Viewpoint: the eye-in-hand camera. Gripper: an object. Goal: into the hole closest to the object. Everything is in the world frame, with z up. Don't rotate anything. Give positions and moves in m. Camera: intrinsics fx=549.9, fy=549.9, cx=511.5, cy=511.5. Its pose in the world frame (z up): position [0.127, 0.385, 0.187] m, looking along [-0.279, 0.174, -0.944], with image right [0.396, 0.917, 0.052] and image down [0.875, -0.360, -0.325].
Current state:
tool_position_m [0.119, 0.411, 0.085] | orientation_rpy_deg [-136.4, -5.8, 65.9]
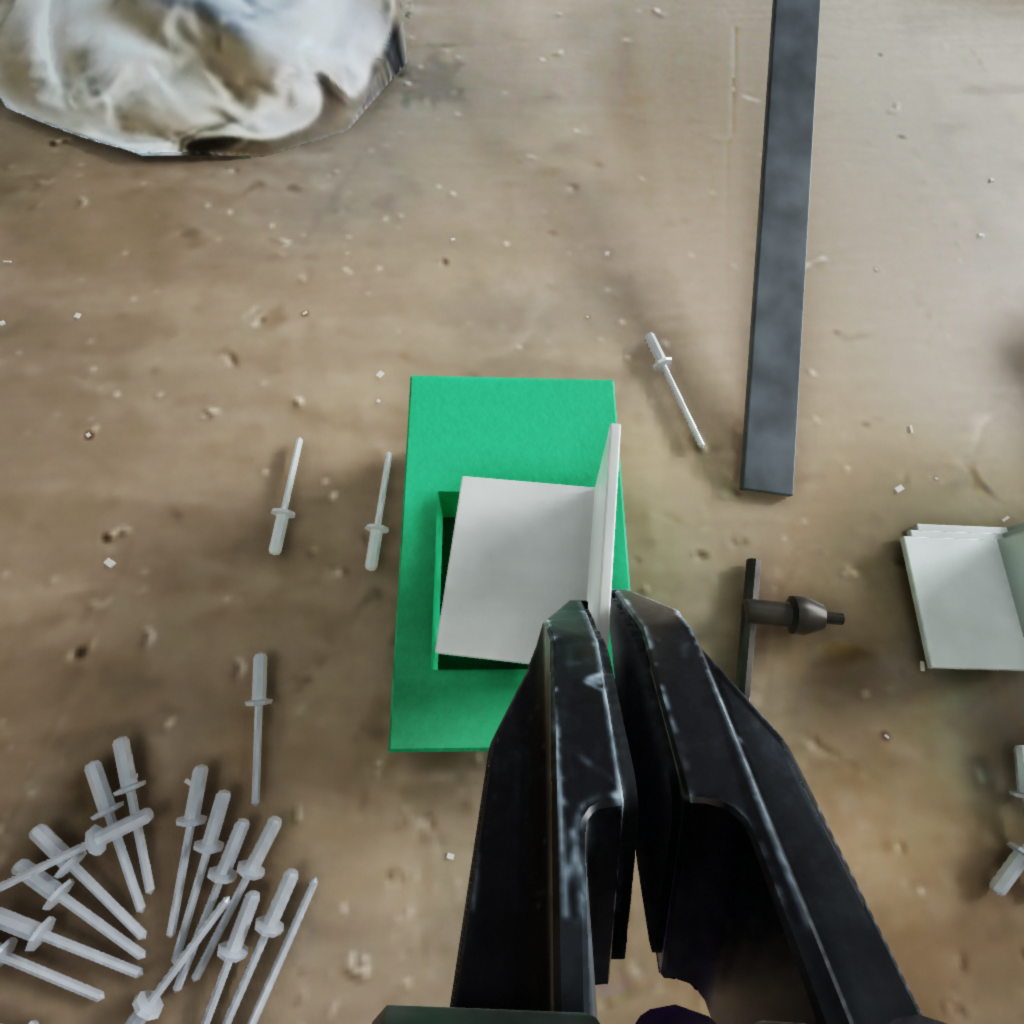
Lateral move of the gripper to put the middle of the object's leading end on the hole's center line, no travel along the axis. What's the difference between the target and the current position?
[-0.001, -0.003, 0.000]
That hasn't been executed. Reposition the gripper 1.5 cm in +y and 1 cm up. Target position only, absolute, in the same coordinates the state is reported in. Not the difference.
[0.119, 0.426, 0.095]
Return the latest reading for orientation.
[-136.4, -5.8, 65.9]
